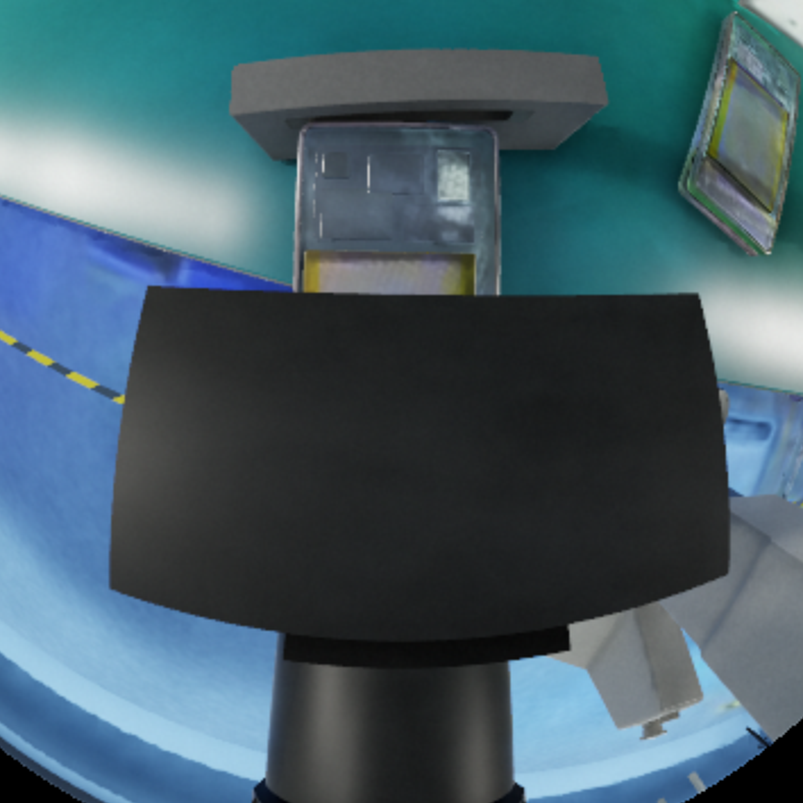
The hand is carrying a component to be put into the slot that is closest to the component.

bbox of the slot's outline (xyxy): [306, 110, 514, 127]
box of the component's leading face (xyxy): [304, 121, 494, 131]
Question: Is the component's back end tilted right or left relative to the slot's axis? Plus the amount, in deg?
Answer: left, 4.2 degrees
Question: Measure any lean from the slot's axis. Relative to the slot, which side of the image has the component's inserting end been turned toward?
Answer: Right
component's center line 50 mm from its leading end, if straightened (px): [406, 247]
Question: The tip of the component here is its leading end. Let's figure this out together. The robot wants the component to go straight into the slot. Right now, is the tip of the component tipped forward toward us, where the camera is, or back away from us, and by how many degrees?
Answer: Forward toward us, 1.8 degrees.
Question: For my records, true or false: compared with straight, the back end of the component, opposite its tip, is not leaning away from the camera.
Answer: False
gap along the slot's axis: 2.9 mm
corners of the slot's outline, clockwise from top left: [306, 118], [514, 110], [507, 120], [311, 127]
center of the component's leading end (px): [399, 124]
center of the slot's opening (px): [411, 117]
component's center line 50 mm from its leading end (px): [397, 247]
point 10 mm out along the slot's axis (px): [413, 139]
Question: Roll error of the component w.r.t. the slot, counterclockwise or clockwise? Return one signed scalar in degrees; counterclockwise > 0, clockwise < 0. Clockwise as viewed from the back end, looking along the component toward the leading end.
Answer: 0.2
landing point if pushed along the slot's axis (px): [399, 117]
